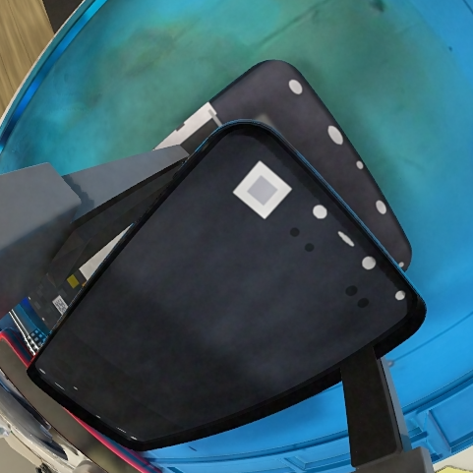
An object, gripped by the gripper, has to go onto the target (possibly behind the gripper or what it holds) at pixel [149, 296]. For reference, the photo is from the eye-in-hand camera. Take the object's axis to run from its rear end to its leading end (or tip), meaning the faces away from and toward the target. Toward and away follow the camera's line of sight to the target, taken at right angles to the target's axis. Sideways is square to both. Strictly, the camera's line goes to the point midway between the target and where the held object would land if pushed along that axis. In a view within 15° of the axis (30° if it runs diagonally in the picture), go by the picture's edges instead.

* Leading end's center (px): (162, 363)
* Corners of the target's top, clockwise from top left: (20, 290), (279, 44), (422, 266), (107, 395)
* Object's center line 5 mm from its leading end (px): (157, 373)
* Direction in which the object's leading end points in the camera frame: [0.09, -0.28, 0.96]
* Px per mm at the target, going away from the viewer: 2.0
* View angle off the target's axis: 44.7°
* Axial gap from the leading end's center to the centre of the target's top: 9.4 mm
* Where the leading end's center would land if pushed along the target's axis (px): (172, 347)
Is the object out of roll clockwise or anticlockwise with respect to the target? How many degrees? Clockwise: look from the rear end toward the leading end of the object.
8.4° anticlockwise
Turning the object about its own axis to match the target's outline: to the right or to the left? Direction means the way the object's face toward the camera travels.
Right
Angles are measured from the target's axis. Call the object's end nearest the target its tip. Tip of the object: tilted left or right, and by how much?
Left by 6.7°
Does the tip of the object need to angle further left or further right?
Further right
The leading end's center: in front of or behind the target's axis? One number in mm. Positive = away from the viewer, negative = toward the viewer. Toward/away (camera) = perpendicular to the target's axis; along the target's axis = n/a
+15.6
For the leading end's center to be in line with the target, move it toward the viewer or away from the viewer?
Toward
